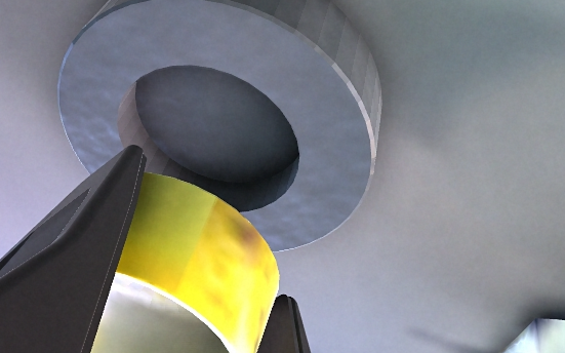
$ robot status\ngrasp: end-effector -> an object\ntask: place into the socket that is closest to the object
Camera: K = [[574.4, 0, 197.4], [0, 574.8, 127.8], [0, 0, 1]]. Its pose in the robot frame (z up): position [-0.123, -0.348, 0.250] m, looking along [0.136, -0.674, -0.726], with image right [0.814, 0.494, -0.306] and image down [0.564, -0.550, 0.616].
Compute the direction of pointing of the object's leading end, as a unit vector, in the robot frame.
[0.00, 0.02, -1.00]
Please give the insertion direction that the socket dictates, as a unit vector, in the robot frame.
[0.00, 0.00, -1.00]
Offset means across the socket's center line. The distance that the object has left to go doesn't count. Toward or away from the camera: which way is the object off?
Toward the camera
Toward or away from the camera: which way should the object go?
Away from the camera
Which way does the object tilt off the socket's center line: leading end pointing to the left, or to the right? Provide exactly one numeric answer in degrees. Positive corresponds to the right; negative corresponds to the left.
0.5
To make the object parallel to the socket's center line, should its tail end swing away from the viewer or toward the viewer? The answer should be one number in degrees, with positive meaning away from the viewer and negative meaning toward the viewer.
-1.1
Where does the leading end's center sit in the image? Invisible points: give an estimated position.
[170, 249]
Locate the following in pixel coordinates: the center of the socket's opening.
[204, 145]
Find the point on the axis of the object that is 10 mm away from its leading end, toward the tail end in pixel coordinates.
[149, 298]
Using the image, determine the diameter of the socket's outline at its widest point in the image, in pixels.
191
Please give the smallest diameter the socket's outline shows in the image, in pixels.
136
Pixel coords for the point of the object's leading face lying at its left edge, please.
[70, 202]
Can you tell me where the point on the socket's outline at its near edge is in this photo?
[235, 76]
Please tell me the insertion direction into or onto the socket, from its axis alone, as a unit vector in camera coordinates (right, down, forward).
[0.31, -0.62, 0.73]
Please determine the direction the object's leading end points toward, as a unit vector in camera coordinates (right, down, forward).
[0.32, -0.63, 0.71]
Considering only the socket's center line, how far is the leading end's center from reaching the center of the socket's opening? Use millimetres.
32.1 mm
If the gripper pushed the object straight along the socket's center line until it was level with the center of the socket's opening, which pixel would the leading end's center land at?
[221, 134]
